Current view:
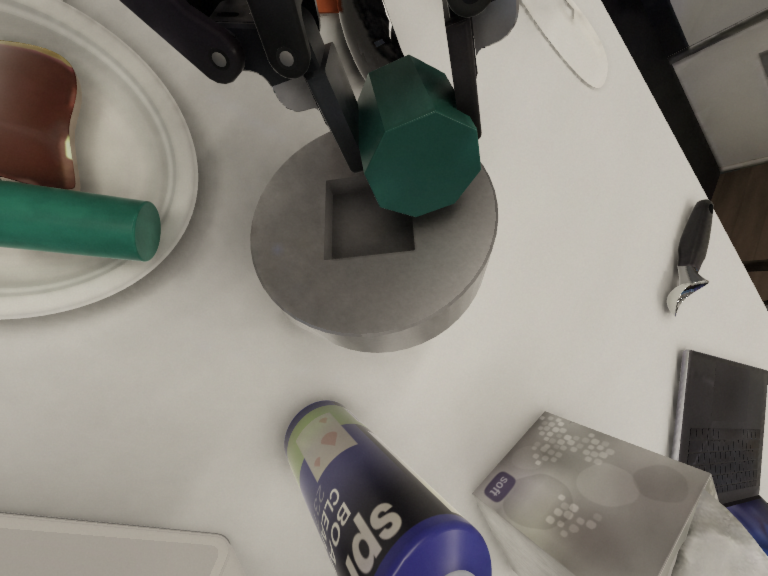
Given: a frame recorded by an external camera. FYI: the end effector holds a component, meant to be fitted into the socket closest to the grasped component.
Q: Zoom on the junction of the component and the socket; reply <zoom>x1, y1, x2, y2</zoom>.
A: <zoom>240, 0, 610, 370</zoom>
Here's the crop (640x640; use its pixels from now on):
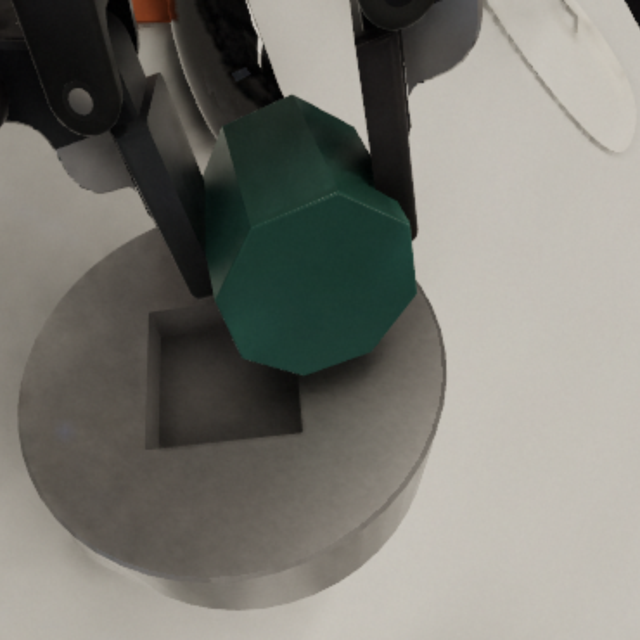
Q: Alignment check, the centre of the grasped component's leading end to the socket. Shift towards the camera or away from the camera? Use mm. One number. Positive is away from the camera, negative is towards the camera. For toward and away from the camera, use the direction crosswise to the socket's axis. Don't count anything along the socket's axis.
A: -6.2
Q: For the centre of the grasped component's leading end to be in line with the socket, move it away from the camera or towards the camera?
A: towards
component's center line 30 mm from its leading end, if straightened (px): [311, 206]
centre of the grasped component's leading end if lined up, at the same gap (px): [215, 353]
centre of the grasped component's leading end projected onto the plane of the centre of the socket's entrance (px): [318, 325]
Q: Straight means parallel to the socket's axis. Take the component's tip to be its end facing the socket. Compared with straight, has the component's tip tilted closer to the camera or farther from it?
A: Closer to the camera.
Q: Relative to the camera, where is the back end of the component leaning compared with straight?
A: Away from the camera
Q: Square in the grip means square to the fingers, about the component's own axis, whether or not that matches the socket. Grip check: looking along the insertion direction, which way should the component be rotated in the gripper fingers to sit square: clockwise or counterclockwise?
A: Clockwise
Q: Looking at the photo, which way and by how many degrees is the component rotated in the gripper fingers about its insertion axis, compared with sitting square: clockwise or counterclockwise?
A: counterclockwise, 11°
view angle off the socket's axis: 36 deg
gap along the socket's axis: 6.4 mm
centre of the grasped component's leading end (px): [317, 308]
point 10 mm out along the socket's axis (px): [211, 344]
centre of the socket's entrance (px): [220, 368]
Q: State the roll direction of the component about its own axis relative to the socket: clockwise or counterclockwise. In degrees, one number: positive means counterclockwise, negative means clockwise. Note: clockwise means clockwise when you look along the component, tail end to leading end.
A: 9
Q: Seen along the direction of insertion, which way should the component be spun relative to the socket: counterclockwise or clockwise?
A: It should be spun clockwise.
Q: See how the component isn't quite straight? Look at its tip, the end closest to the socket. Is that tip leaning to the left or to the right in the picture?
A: Right
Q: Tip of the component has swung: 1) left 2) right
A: 2
